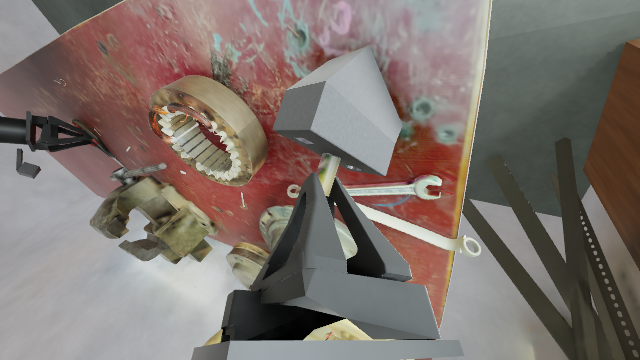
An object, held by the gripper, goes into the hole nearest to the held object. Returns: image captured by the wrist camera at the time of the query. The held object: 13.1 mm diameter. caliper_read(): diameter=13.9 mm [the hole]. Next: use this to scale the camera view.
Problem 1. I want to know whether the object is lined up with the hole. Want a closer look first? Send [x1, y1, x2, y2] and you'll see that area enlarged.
[290, 120, 390, 220]
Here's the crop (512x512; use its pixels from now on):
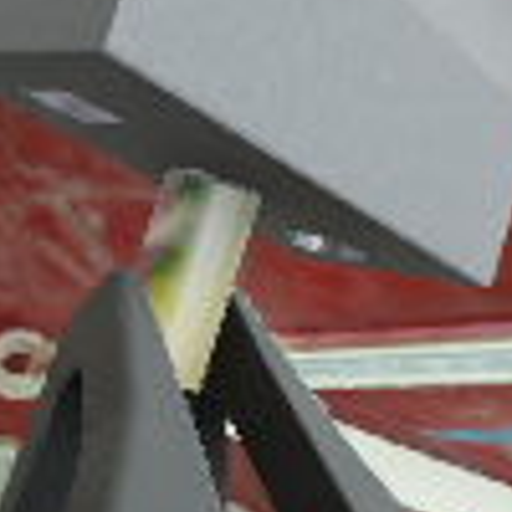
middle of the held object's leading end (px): [211, 189]
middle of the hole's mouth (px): [214, 185]
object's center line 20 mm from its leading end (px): [167, 328]
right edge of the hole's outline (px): [260, 199]
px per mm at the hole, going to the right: 6.9
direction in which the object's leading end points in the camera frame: [0.30, -0.95, 0.06]
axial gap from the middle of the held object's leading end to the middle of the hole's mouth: 2.2 mm
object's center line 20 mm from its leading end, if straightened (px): [168, 327]
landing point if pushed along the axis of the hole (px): [216, 173]
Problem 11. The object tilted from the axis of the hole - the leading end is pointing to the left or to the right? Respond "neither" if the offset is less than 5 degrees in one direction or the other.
neither
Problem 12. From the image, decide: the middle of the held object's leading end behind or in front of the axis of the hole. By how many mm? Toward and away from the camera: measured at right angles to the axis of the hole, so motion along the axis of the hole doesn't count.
Unclear from this view: probably between 12.0 mm in front and 3.0 mm behind. I'd look again from closer, or from another side.
